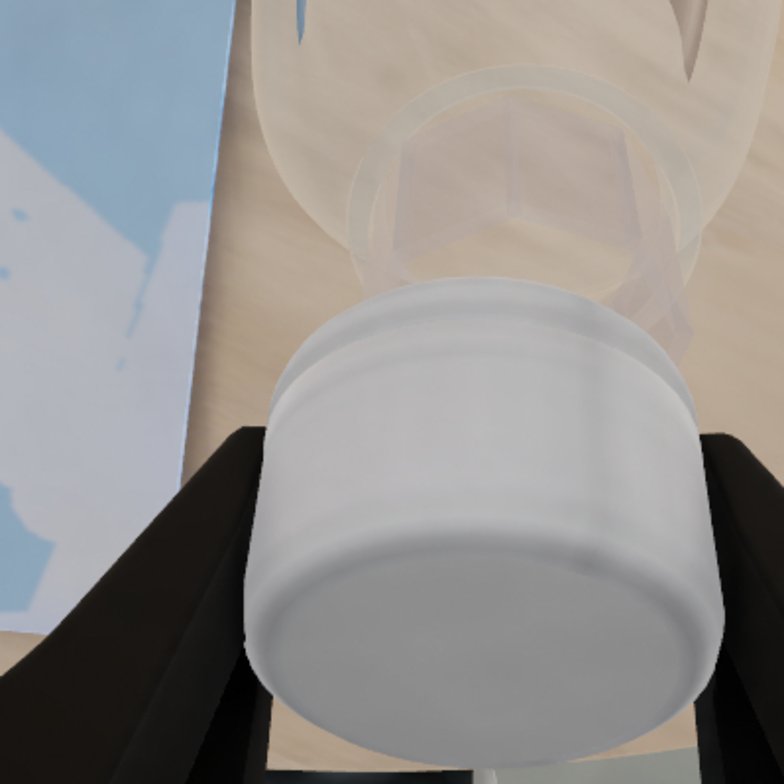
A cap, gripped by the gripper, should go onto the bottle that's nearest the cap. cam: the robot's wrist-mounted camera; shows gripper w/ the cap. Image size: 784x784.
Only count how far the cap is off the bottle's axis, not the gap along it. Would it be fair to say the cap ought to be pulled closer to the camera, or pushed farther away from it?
pulled

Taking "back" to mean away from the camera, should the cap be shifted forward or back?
forward

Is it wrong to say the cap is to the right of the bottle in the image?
Yes

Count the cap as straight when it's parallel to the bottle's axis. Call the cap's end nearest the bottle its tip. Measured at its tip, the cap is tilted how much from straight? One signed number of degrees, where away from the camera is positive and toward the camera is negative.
-11°
